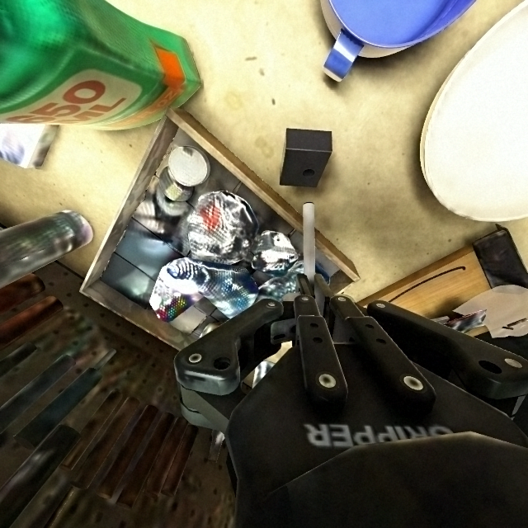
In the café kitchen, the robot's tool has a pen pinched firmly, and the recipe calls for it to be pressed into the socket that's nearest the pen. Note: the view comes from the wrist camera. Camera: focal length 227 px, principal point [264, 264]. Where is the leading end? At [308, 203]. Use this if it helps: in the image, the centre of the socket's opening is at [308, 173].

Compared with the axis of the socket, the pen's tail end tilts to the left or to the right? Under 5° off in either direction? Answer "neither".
neither
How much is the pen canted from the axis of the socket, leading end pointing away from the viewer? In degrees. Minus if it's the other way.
-7
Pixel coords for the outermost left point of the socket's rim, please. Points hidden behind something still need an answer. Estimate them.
[302, 173]
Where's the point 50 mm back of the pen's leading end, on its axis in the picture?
[309, 270]
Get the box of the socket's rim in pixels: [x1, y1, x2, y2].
[302, 169, 314, 176]
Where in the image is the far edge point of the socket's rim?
[308, 176]
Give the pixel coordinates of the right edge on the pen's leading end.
[314, 203]
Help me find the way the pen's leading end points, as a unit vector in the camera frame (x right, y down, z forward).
[0.02, -0.99, 0.14]
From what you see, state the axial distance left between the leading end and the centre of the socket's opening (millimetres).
28.0 mm
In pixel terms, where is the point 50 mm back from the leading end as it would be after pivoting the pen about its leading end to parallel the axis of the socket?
[308, 268]
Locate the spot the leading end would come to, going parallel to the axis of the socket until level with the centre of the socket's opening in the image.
[308, 171]
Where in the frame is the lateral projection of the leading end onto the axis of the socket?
[308, 205]
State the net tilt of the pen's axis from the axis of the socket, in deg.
7°
